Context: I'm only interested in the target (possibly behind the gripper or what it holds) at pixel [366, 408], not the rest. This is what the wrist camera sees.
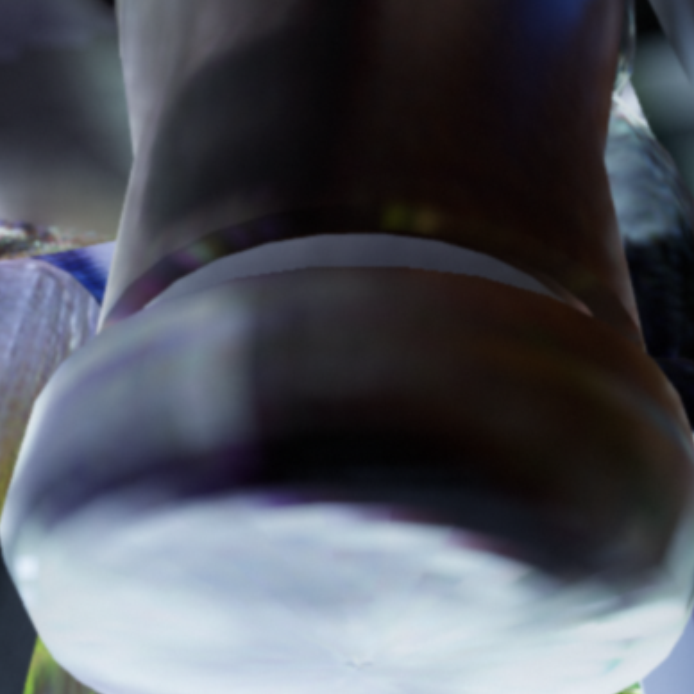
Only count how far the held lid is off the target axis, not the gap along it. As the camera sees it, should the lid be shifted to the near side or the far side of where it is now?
the far side
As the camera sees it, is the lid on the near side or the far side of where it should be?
the near side
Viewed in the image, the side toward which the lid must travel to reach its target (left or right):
Right
